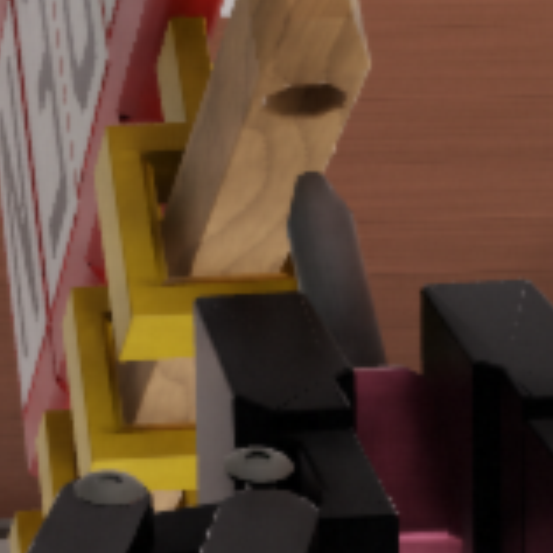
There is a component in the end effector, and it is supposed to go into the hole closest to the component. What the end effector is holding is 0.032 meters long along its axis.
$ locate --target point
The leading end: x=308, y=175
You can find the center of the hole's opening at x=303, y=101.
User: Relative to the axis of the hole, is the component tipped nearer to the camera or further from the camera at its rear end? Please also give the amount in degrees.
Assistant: 9° nearer
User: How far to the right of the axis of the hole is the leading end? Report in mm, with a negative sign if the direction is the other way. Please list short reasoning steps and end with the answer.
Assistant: Leading end at x=308, y=175, hole at x=303, y=101
Gap along the axis ≈ 6.6 mm
Pushed straight in, it lands at x=294, y=97
Its miss has a component of 8.2 px to the left
Scale that way ≈ 12.43 px/mm
Offset = 8.2 / 12.43 = 0.7 mm
So: -0.7
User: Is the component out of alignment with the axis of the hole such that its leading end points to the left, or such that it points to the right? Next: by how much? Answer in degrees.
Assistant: 2° left
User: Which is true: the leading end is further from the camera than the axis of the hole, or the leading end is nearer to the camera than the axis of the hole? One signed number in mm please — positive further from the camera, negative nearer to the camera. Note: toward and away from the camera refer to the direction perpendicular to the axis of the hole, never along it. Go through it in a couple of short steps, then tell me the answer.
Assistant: Leading end at x=308, y=175, hole at x=303, y=101
Gap along the axis ≈ 6.6 mm
Pushed straight in, it lands at x=294, y=97
Its miss has a component of 5.0 px nearer to the camera
Scale that way ≈ 4.68 px/mm
Offset = 5.0 / 4.68 = 1.1 mm
So: -1.1
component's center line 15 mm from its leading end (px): x=348, y=352
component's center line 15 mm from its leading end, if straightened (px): x=343, y=364
